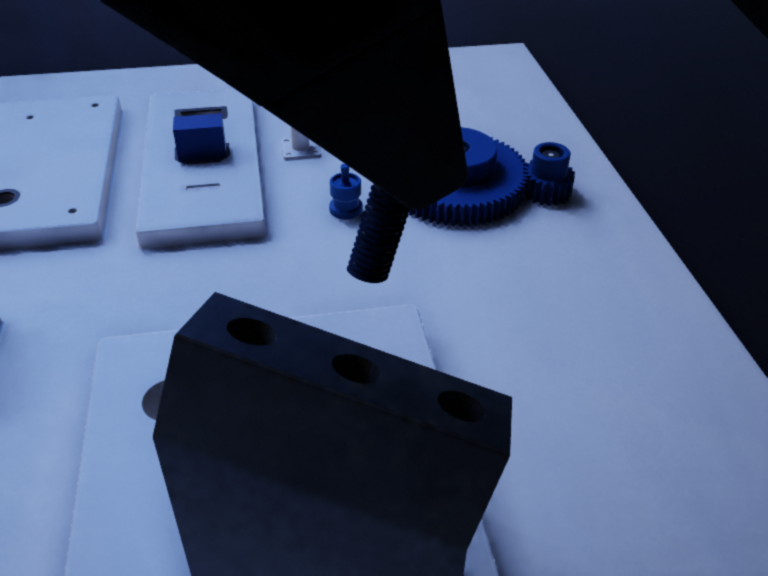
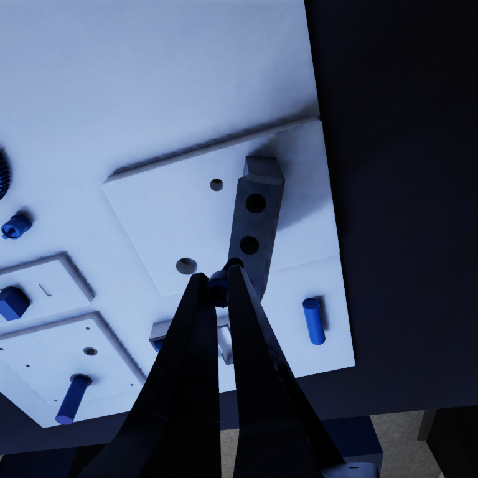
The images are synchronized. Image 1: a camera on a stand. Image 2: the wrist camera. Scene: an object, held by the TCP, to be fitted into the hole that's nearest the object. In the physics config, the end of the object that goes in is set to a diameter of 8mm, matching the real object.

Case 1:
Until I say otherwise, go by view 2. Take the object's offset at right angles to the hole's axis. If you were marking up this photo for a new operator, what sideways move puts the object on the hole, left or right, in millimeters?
Right, 2 mm
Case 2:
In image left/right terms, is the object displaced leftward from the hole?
Yes
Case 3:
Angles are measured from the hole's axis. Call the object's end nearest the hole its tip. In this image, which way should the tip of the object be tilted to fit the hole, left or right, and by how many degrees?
Right, 3 degrees
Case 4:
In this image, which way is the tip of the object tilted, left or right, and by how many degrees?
Left, 3 degrees
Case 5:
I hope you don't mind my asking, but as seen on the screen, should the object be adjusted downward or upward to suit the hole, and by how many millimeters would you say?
Upward, 4 mm
